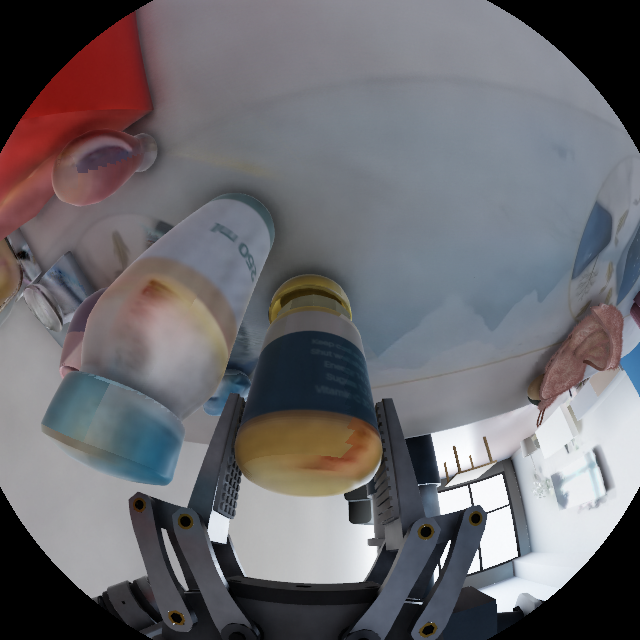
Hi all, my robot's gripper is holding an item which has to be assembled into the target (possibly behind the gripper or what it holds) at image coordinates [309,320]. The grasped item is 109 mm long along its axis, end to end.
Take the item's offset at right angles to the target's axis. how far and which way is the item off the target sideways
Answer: 3.1 mm right
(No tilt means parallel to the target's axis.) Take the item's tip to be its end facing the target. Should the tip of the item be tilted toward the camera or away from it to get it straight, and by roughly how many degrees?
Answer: Toward the camera, 7°
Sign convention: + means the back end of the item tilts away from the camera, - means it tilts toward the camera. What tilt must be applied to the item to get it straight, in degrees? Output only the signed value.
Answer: +7
